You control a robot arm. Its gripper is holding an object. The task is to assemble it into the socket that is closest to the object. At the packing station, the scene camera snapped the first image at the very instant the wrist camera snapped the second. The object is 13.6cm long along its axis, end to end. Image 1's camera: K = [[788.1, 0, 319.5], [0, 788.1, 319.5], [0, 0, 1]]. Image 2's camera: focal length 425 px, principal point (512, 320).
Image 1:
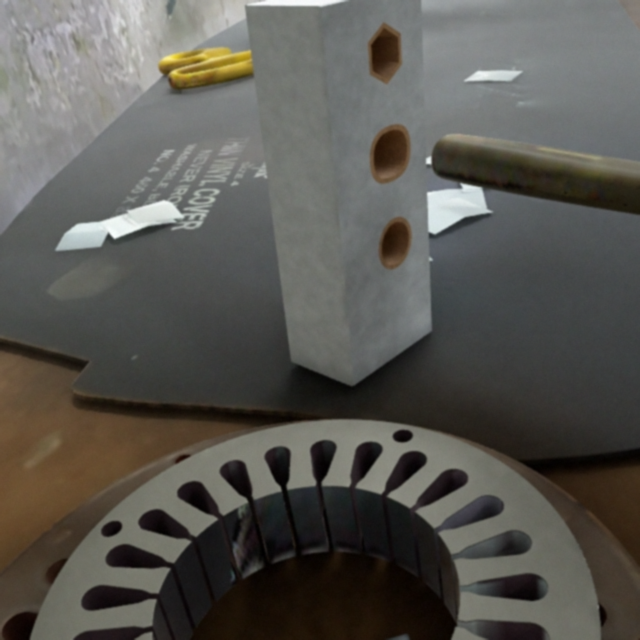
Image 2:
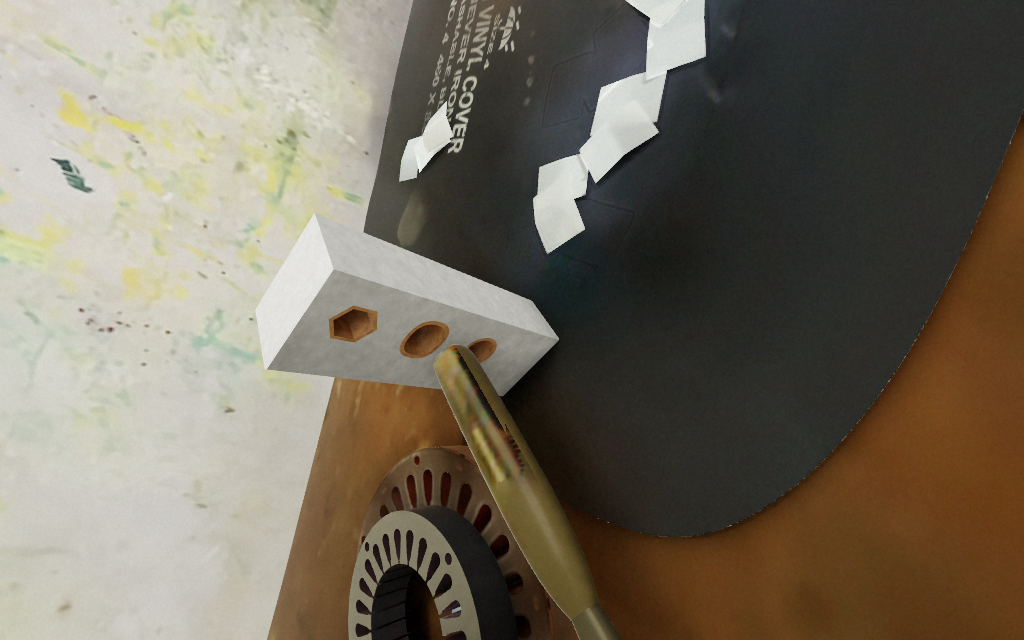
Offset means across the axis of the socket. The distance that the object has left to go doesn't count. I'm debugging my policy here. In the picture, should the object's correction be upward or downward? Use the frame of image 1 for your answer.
Downward
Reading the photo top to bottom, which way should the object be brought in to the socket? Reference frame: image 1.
Toward the bottom
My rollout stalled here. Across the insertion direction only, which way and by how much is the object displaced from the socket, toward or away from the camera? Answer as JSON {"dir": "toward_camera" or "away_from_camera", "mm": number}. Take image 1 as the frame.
{"dir": "away_from_camera", "mm": 6}
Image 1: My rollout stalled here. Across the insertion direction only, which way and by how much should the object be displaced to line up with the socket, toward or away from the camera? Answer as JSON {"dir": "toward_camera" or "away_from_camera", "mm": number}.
{"dir": "toward_camera", "mm": 6}
